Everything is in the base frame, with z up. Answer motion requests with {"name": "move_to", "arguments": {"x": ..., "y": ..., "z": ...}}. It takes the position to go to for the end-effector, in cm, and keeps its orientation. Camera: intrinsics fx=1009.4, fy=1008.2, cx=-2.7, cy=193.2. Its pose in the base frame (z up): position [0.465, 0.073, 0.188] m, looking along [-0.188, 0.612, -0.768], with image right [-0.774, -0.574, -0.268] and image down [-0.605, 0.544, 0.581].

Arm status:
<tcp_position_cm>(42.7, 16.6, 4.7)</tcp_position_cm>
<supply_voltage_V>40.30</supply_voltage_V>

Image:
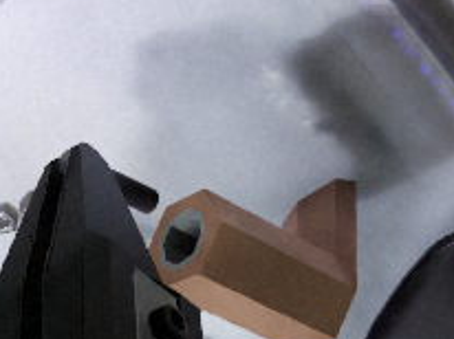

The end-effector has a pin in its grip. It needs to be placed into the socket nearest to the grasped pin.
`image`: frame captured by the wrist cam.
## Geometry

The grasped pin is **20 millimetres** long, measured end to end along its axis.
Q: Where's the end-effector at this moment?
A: (42.7, 16.6, 4.7)

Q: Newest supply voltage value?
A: 40.30 V

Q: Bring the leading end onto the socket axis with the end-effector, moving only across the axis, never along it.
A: {"name": "move_to", "arguments": {"x": 42.5, "y": 16.6, "z": 5.1}}
